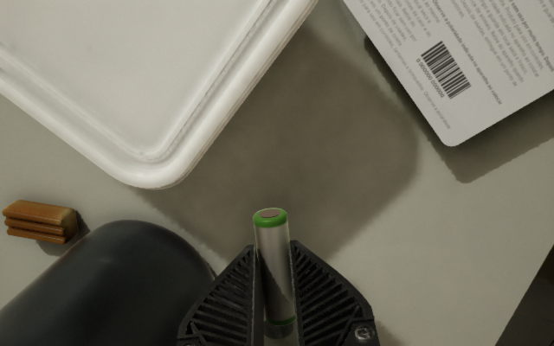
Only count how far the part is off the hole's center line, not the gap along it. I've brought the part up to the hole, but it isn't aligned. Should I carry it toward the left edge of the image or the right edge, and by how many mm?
The left edge, 2.2 mm
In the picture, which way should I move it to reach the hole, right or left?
left
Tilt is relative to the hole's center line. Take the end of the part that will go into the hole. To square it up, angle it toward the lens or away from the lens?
Away from the lens
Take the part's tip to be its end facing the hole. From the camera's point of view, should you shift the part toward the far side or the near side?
The far side
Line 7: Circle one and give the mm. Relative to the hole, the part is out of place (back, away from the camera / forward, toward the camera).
Forward, toward the camera, 3.6 mm
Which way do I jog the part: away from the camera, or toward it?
away
